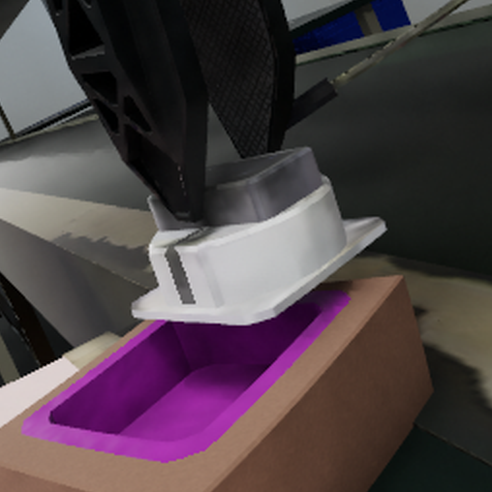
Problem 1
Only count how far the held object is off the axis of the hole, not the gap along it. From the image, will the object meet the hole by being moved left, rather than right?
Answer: Yes
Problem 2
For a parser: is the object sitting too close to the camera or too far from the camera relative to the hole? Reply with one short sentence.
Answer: It is too far from the camera.
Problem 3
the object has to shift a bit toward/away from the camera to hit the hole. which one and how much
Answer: toward, 16.1 mm
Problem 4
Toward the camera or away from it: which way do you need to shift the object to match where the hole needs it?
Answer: Toward
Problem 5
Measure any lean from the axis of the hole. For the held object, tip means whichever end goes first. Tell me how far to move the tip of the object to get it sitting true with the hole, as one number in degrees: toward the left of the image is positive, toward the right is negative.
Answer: -3°
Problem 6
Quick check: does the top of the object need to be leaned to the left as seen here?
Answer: Yes.
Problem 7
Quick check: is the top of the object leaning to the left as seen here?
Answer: No.
